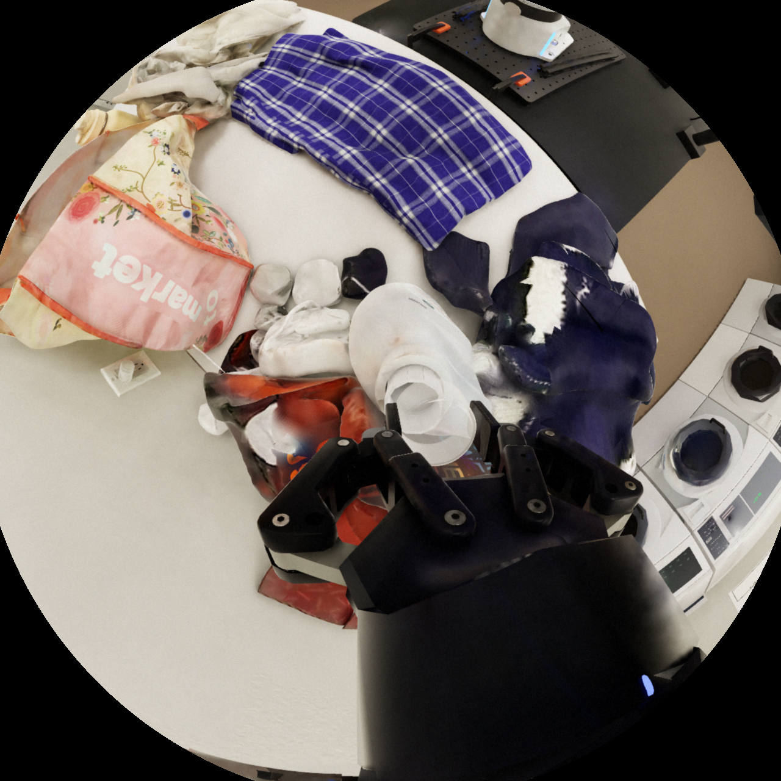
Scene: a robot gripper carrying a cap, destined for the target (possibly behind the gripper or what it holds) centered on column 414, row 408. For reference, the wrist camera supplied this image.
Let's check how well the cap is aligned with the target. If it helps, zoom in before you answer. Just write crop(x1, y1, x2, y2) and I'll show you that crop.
crop(340, 320, 500, 480)
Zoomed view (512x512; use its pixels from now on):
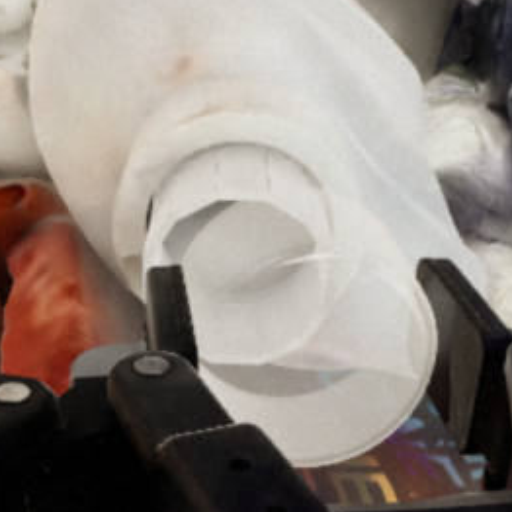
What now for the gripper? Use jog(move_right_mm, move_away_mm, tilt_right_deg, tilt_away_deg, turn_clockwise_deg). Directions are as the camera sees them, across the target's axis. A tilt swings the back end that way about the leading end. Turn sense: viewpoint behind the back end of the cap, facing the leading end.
jog(-9.9, -0.3, -7, 1, 0)
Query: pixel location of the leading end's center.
(291, 299)
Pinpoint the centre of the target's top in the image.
(239, 281)
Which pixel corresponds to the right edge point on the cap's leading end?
(406, 286)
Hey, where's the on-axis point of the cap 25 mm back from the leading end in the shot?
(315, 363)
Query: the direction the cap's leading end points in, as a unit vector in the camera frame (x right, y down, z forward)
[-0.04, -0.36, 0.93]
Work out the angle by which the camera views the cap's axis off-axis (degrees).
28 degrees
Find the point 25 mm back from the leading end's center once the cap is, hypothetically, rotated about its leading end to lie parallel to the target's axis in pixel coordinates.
(298, 367)
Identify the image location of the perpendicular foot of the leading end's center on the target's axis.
(239, 300)
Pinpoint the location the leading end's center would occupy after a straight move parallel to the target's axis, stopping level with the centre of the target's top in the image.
(289, 280)
